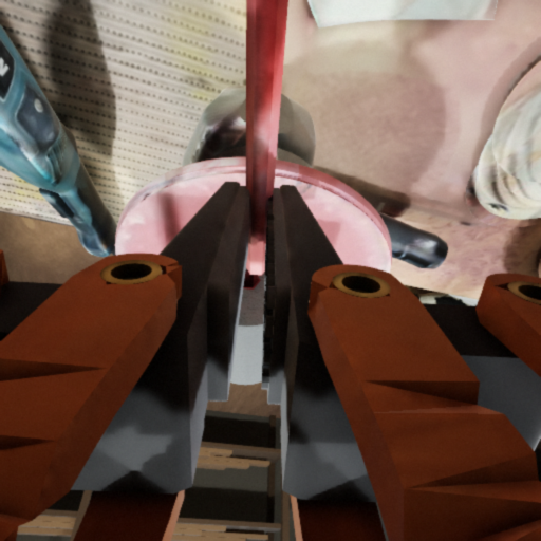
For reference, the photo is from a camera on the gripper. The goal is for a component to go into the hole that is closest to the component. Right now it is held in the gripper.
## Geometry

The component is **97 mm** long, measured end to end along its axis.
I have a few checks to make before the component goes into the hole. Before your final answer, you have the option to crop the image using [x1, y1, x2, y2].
[170, 190, 300, 320]
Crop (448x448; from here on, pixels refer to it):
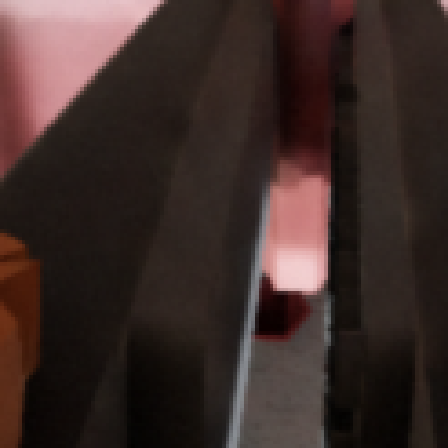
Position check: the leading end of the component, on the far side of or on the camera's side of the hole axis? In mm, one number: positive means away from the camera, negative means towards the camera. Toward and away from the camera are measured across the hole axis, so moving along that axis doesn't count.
-3.8
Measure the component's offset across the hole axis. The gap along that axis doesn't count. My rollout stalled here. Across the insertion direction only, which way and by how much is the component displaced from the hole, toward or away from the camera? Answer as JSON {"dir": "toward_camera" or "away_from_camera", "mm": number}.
{"dir": "toward_camera", "mm": 3.8}
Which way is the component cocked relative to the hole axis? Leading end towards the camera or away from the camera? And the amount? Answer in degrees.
0°
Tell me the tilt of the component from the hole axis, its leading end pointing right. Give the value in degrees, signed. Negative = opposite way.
0
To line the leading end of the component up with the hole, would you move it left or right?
Left
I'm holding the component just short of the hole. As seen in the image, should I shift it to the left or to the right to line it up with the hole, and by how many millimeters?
To the left, 3.1 mm
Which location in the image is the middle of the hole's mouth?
(266, 307)
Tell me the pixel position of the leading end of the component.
(297, 265)
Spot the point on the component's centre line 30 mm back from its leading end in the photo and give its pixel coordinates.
(307, 36)
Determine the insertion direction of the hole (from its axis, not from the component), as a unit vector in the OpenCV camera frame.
[-0.06, 0.62, 0.78]
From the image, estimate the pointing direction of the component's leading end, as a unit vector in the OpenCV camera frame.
[-0.05, 0.61, 0.79]
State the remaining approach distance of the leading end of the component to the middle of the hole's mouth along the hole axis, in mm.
12.3 mm
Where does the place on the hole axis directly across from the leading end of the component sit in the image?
(267, 234)
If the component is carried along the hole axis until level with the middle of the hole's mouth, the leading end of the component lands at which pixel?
(294, 337)
